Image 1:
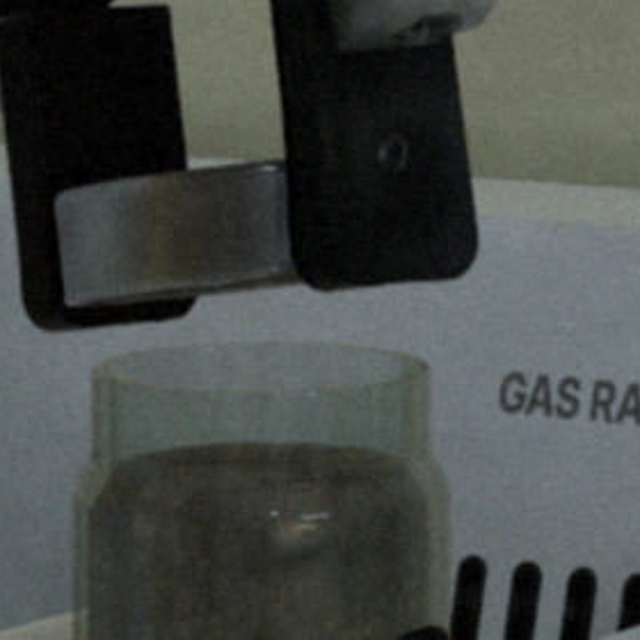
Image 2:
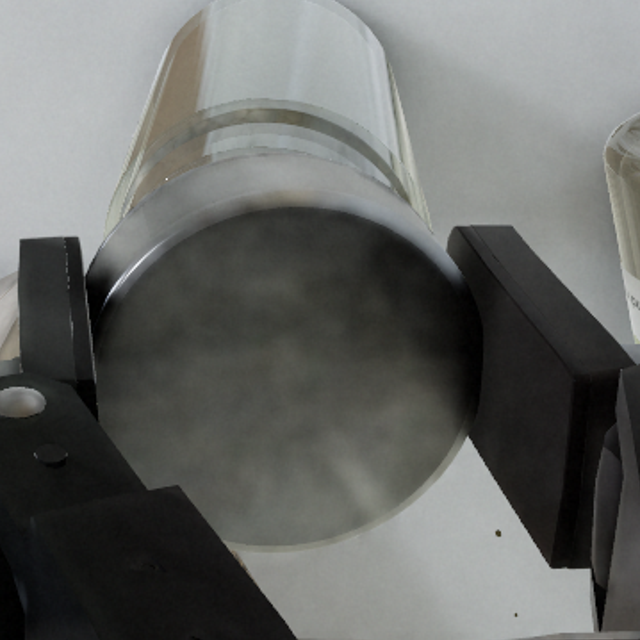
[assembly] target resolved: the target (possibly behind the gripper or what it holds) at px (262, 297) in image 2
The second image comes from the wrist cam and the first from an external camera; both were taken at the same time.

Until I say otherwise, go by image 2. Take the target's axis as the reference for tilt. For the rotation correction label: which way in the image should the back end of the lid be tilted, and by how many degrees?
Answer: Left, 11°
